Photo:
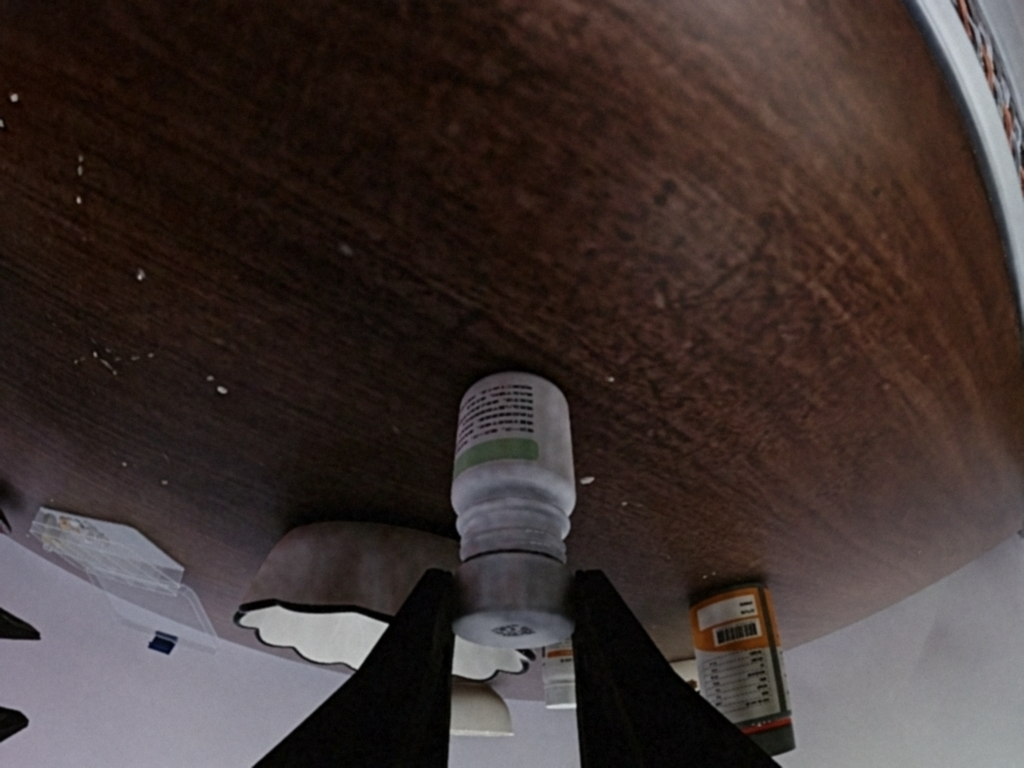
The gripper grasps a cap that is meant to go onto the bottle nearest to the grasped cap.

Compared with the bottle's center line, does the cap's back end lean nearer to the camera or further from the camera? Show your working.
Leading end at (513, 580)
10 mm back along its center line: (513, 623)
If it were straight, that would be at (513, 624)
The difference has a component of 1.1 px nearer to the camera
At about 1.26 px/mm, that's 1.1 / 1.26 = 0.9 mm
Its back end leans asin(0.9 / 10) = 5° that way, so its leading end points further from the camera
So: nearer

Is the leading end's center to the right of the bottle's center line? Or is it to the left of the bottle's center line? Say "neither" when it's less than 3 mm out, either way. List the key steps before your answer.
Leading end at (513, 580), bottle at (512, 572)
Gap along the axis ≈ 2.0 mm
Pushed straight on, it lands at (513, 571)
Its miss has a component of 0.9 px to the right
Scale that way ≈ 4.66 px/mm
Offset = 0.9 / 4.66 = 0.2 mm
So: neither
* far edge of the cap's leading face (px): (513, 603)
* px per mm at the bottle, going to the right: 4.7
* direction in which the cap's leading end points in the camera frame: [0.00, -0.65, 0.76]
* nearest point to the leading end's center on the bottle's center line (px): (512, 581)
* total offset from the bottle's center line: 0.4 mm
